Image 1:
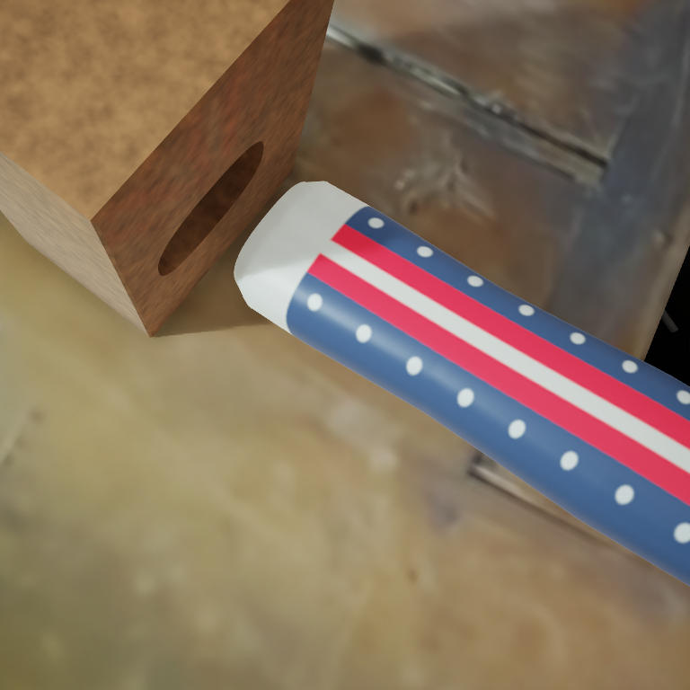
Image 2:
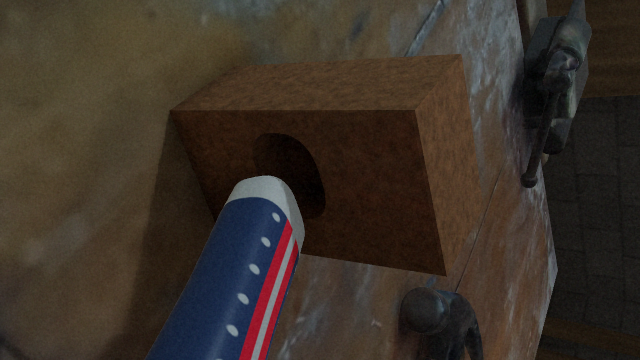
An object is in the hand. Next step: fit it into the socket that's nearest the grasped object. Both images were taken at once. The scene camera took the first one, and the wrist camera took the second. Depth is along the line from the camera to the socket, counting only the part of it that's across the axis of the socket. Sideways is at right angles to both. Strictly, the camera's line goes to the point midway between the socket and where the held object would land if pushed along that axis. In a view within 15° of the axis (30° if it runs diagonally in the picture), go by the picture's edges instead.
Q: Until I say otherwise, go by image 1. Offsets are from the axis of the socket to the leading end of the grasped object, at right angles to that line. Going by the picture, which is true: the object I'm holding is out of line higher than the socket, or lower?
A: higher
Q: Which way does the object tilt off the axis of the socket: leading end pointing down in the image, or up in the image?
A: Down
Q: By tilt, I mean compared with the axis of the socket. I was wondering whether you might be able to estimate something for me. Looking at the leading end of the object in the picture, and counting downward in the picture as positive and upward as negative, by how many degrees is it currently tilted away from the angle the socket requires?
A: +6°
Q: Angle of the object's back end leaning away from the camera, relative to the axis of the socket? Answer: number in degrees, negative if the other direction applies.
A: -19
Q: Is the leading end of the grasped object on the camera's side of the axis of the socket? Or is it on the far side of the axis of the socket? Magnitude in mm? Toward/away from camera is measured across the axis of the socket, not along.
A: Far side, 0.7 mm
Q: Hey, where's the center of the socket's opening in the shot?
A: (212, 209)
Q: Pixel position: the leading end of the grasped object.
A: (270, 233)
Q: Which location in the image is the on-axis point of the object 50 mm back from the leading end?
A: (468, 356)
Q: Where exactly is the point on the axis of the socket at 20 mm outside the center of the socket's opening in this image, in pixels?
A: (286, 268)
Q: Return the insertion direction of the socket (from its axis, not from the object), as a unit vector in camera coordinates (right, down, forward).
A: [-0.79, -0.62, -0.03]
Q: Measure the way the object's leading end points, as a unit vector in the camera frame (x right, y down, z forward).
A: [-0.80, -0.52, 0.31]
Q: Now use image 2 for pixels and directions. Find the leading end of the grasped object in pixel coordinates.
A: (272, 207)
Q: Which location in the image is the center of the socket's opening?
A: (288, 177)
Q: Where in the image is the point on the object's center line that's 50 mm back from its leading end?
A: (228, 314)
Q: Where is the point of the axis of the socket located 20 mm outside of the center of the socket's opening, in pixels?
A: (256, 210)
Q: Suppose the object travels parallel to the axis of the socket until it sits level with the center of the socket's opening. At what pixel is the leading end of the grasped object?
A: (292, 186)
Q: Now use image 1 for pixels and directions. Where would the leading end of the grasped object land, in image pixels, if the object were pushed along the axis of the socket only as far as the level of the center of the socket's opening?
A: (223, 196)
